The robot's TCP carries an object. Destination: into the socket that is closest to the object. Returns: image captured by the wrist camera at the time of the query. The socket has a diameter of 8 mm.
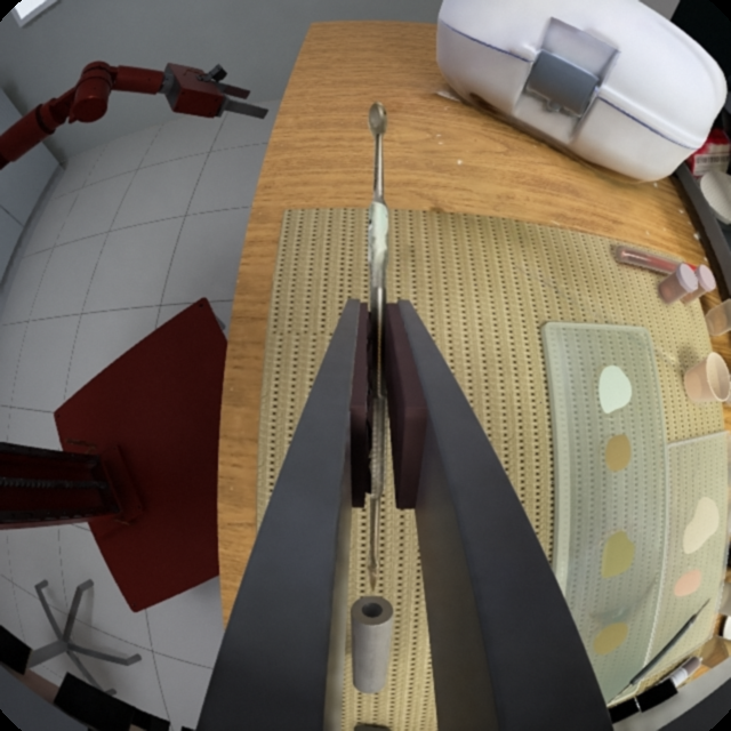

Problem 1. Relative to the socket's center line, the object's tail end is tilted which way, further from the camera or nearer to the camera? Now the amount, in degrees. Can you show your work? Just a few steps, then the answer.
If it were straight, the object would be seen about 43° from end-on
It's seen about 52° from end-on
Its tail end leans 52 - 43 = 9° further from the camera, so its leading end points nearer to the camera
So: Further, 9°

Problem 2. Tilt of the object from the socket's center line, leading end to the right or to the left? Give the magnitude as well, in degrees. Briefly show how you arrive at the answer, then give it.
Leading end at [373, 591]
50 mm back along its center line: [376, 451]
If it were straight, that would be at [376, 461]
The difference has a component of 1.2 px to the left
At about 3.62 px/mm, that's 1.2 / 3.62 = 0.3 mm
Its tail end leans asin(0.3 / 50) = 0° that way
So: 0°

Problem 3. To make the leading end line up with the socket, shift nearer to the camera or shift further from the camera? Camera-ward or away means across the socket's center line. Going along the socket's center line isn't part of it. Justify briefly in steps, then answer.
Leading end at [373, 591], socket at [372, 610]
Gap along the axis ≈ 20.3 mm
Pushed straight in, it lands at [371, 625]
Its miss has a component of 15.7 px nearer to the camera
Scale that way ≈ 1.92 px/mm
Offset = 15.7 / 1.92 = 8.2 mm
So: Further

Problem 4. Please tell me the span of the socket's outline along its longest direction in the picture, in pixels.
21 px

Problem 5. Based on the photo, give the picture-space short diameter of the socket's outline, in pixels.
15 px

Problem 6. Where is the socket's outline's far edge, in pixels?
[372, 602]

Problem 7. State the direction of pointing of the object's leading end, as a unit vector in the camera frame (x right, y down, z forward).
[-0.01, 1.00, 0.01]

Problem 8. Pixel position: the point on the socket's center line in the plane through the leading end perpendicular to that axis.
[373, 575]
